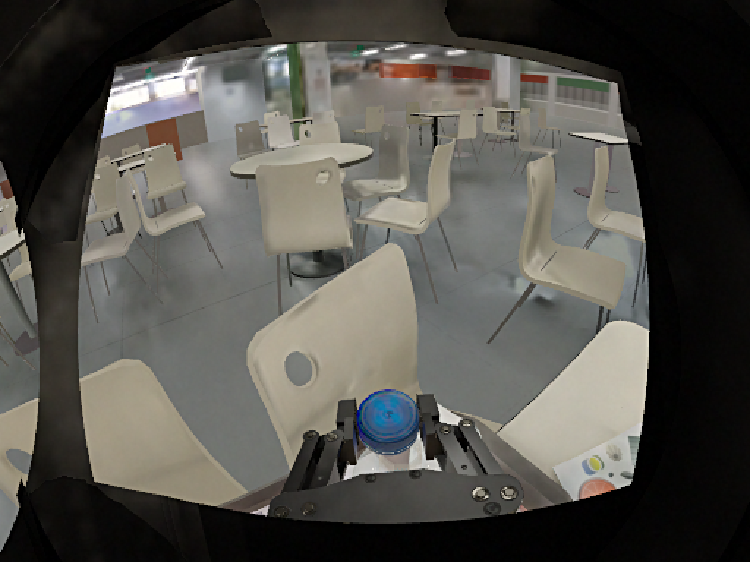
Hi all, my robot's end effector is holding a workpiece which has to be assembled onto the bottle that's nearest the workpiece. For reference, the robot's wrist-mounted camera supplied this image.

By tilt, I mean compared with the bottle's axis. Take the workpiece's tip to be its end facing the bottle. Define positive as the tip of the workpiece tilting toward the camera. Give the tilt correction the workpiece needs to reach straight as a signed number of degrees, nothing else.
7.4
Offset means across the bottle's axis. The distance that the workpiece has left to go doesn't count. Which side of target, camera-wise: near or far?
Near.
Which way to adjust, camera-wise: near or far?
Far.
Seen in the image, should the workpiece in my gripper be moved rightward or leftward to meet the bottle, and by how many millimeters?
Rightward, 6 mm
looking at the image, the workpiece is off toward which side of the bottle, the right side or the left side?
the left side
